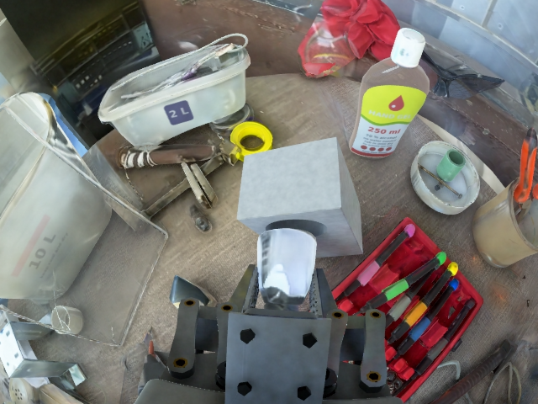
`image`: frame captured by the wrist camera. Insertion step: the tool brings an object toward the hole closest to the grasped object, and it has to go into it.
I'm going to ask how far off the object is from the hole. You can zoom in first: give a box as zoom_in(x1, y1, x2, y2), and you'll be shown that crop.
zoom_in(220, 190, 360, 330)
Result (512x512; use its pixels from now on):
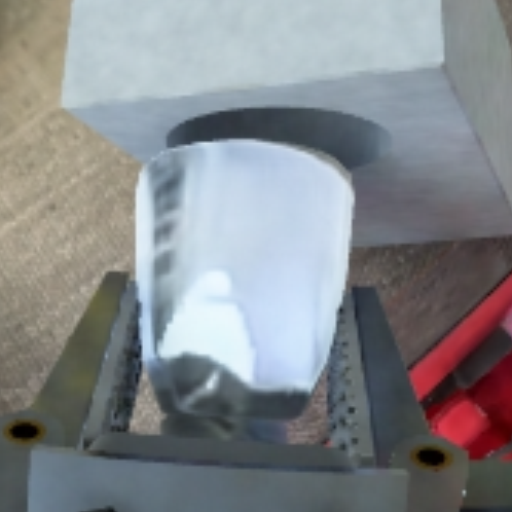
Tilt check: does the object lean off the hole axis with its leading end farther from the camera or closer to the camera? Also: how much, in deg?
farther, 0.7 degrees
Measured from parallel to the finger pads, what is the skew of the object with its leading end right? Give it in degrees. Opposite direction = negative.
-1.2
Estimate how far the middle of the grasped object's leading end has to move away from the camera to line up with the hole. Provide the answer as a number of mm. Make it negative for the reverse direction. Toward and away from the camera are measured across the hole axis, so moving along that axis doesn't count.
-8.0
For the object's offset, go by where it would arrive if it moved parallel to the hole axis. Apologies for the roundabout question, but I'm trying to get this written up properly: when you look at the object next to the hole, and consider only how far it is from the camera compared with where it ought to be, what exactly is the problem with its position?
It's too far from the camera
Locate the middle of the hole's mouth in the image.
[278, 145]
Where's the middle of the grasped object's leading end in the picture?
[245, 170]
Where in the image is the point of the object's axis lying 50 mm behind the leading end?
[233, 420]
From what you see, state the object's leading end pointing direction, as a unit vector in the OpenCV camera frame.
[0.06, -0.90, 0.43]
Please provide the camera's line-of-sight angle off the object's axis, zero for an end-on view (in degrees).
71.5 degrees
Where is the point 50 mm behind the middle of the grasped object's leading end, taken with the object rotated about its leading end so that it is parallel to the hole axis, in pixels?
[233, 420]
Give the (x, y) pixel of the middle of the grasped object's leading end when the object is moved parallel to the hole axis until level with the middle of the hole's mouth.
[245, 157]
